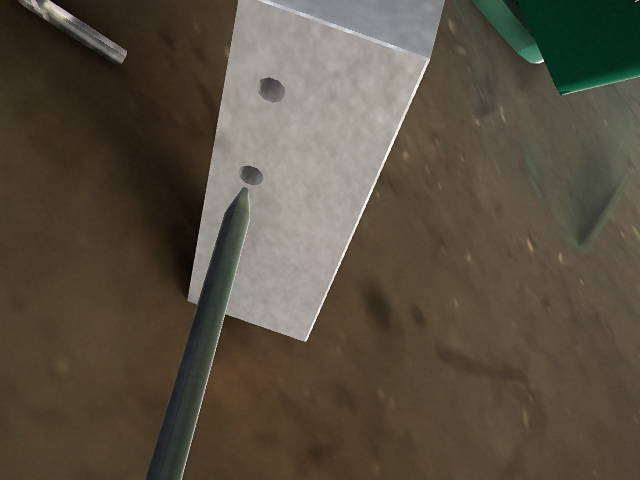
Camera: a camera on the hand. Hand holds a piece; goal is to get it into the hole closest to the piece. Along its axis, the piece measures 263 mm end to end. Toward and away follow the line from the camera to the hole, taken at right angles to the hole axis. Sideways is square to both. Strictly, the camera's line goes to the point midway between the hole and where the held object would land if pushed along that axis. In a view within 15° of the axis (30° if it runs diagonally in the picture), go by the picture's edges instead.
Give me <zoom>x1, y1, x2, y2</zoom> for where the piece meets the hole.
<zoom>160, 120, 340, 300</zoom>
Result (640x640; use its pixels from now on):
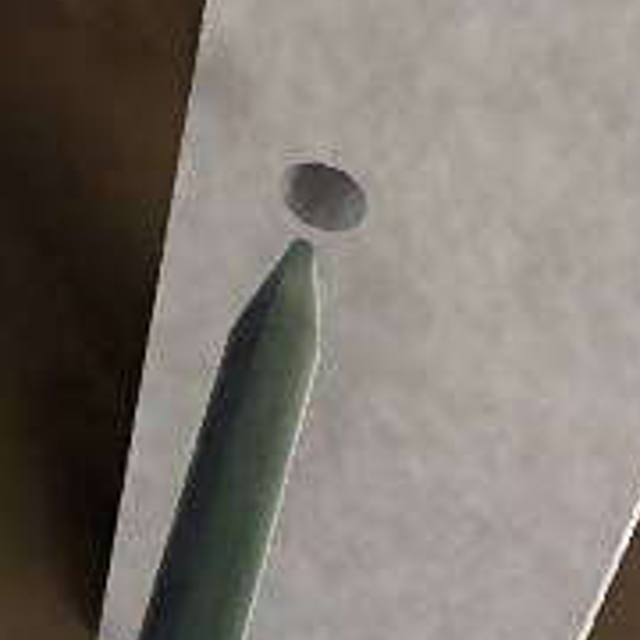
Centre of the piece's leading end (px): [301, 249]
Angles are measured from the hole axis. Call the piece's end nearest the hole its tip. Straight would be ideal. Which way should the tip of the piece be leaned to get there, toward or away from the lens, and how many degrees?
Toward the lens, 5°
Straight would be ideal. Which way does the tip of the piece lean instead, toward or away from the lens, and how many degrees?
Away from the lens, 5°
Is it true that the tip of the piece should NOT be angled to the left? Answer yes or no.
yes
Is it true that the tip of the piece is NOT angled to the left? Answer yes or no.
no
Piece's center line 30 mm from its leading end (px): [206, 585]
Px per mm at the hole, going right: 14.4
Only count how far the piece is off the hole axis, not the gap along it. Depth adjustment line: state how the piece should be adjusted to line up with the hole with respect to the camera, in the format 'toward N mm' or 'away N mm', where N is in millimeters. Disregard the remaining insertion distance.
away 2.5 mm
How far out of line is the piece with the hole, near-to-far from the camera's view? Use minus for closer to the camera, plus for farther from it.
-2.5 mm
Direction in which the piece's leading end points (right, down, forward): [0.12, -0.71, 0.69]
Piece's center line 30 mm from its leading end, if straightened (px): [148, 594]
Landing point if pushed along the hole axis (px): [334, 175]
